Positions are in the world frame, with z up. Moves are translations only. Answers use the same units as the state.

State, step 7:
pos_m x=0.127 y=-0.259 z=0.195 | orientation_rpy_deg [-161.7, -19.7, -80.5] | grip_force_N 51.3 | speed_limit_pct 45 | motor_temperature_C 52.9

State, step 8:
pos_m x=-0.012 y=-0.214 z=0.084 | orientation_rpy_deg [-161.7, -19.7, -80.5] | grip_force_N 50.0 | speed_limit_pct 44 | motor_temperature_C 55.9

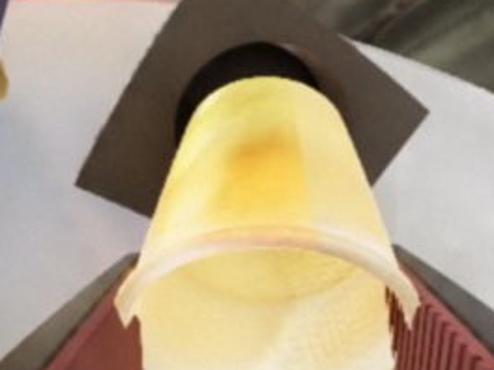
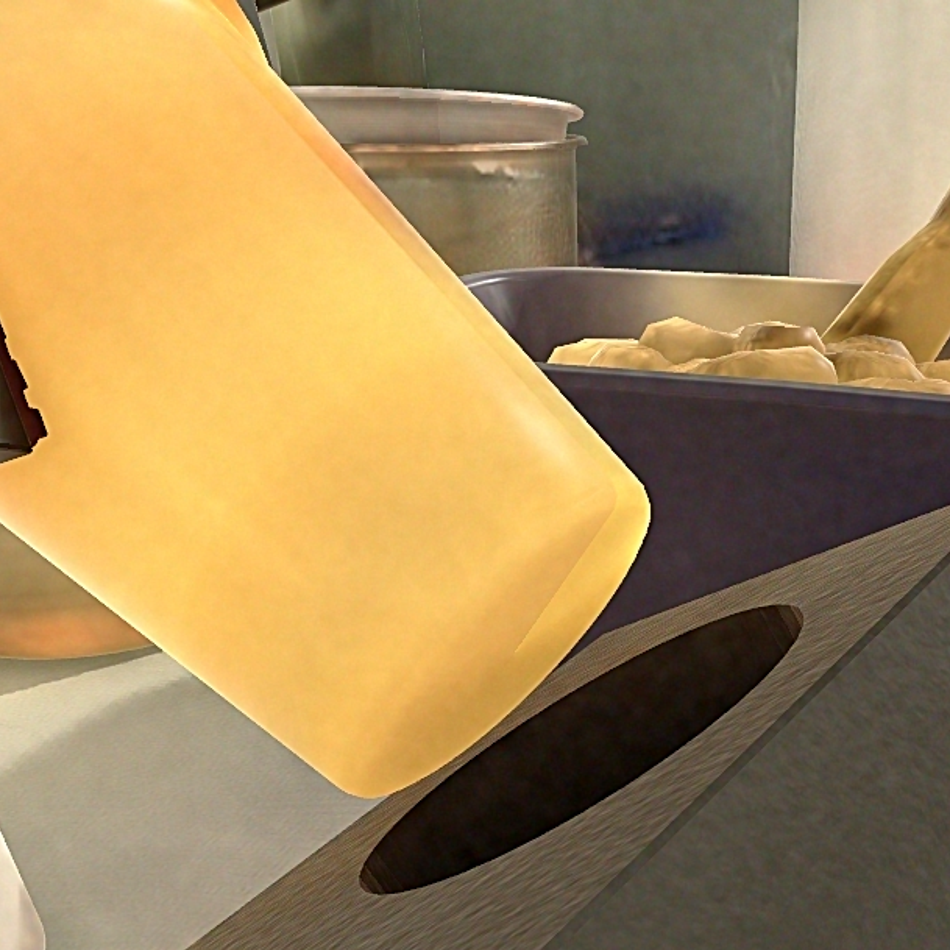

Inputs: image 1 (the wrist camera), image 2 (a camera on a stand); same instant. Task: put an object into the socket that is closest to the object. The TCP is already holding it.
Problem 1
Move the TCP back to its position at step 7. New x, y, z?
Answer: x=0.127 y=-0.259 z=0.195
